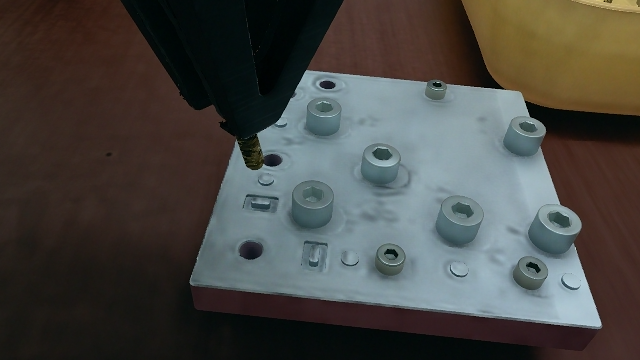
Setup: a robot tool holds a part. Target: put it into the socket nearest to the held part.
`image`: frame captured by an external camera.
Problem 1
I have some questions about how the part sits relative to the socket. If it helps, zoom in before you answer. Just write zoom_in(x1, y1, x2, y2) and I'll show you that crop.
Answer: zoom_in(150, 110, 350, 310)
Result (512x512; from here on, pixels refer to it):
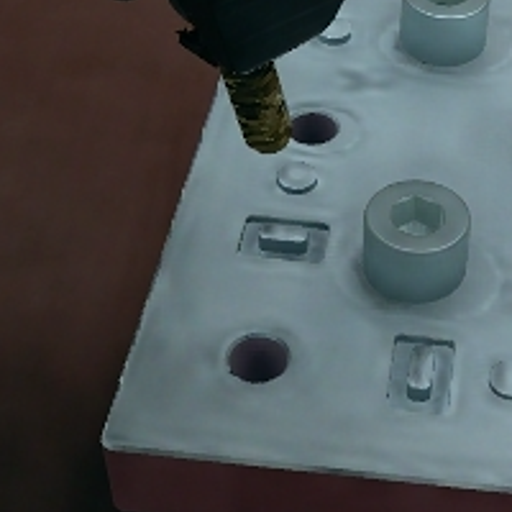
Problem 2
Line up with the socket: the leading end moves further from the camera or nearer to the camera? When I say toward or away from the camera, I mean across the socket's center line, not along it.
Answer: Nearer
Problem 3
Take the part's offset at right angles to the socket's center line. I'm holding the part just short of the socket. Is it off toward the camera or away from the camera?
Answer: It's off away from the camera.
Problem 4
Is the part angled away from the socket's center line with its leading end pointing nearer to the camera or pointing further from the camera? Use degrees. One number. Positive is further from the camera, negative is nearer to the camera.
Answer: 9.5
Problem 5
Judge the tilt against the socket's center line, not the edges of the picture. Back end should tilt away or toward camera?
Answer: away
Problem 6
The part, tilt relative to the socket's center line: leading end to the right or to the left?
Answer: Right
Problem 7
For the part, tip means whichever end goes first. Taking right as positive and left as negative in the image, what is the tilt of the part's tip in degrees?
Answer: 10.4°
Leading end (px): [270, 140]
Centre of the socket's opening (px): [258, 357]
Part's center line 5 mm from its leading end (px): [260, 108]
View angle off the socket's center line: 39.0°
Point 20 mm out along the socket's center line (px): [252, 231]
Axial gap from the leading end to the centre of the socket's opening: 29.9 mm
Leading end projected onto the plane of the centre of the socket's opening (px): [277, 339]
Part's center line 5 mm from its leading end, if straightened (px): [269, 101]
